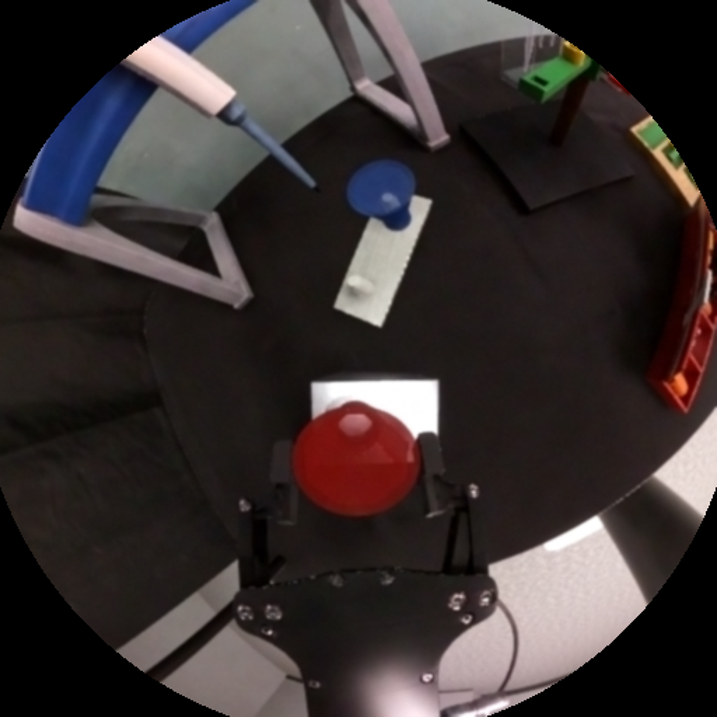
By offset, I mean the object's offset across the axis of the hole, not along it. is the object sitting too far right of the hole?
yes
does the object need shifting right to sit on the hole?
no
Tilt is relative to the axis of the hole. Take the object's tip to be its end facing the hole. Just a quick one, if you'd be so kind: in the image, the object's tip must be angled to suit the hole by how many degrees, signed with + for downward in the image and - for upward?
+5.8°
